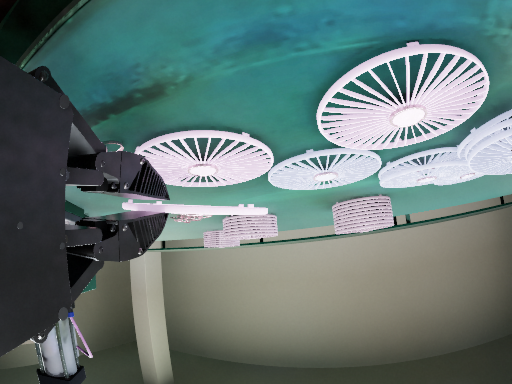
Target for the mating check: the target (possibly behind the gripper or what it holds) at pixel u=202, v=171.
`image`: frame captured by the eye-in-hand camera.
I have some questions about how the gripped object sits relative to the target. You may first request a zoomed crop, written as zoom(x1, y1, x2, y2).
zoom(120, 120, 290, 290)
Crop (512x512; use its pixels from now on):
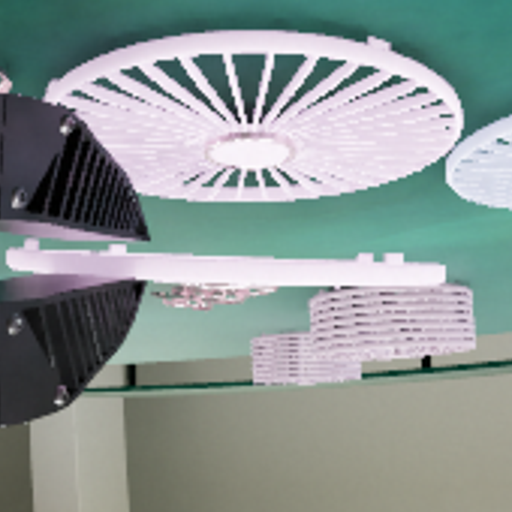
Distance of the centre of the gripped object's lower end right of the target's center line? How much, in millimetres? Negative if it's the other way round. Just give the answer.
-7.8
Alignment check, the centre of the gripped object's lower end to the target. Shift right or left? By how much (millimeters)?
7.8 mm right
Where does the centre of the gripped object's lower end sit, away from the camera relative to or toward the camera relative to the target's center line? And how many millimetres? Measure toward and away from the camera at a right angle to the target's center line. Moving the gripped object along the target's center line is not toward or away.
Hard to tell from this view: somewhere between 2.0 mm toward and 11.0 mm away. I'd look again from closer, or from another side.
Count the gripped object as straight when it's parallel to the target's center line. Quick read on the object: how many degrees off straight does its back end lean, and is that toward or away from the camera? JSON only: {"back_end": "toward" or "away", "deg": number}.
{"back_end": "away", "deg": 12}
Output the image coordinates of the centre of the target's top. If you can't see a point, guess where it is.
x=249, y=156
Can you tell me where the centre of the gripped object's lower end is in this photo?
x=226, y=248
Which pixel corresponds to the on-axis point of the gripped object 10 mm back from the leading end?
x=225, y=279
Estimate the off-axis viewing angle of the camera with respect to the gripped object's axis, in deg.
90
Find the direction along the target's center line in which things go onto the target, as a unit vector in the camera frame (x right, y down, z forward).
[-0.07, -0.97, 0.24]
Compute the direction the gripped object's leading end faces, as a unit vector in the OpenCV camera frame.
[0.03, -1.00, 0.06]
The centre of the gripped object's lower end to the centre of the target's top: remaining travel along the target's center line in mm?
30.6 mm
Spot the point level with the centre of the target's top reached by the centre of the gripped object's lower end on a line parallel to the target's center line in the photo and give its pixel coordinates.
x=226, y=158
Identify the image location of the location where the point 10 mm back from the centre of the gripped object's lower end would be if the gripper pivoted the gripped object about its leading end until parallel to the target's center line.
x=227, y=279
